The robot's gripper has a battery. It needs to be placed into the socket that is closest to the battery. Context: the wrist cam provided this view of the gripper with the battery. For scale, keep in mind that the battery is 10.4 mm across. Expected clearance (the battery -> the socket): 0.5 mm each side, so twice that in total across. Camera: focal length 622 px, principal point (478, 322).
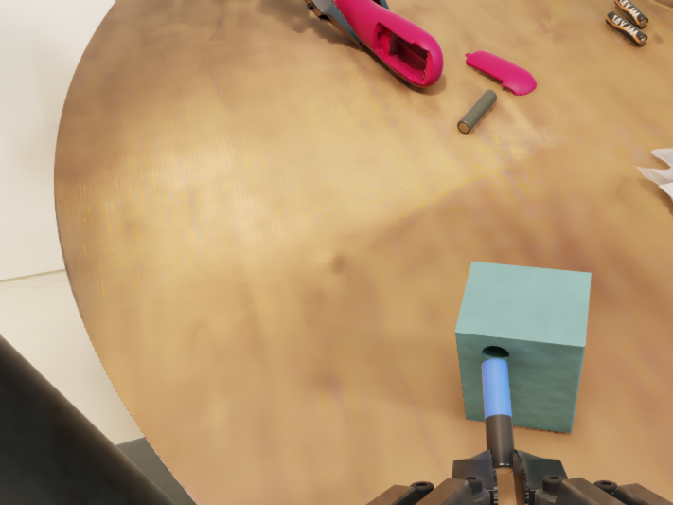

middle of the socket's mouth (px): (495, 354)
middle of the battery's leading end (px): (494, 361)
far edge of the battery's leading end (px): (492, 367)
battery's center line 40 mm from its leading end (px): (501, 459)
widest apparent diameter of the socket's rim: 28 px
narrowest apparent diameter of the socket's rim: 16 px
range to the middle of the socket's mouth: 25.1 cm
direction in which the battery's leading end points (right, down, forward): [-0.05, -0.87, 0.49]
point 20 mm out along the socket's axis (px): (487, 396)
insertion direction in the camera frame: [0.17, -0.79, 0.59]
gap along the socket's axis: 3.5 mm
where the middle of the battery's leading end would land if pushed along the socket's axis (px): (495, 354)
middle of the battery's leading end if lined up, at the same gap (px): (494, 361)
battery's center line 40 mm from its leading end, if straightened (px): (477, 452)

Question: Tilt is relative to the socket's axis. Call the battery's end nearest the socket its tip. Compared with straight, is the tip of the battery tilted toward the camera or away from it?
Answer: The tip is tilted 6° toward the camera.

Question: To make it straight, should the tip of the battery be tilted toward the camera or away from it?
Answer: The tip should be tilted 6° away from the camera.

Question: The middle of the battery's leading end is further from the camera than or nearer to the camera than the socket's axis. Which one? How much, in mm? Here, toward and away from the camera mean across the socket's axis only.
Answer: further, 0.3 mm

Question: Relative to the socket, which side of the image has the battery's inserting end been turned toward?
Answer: Left
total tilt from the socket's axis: 15 degrees
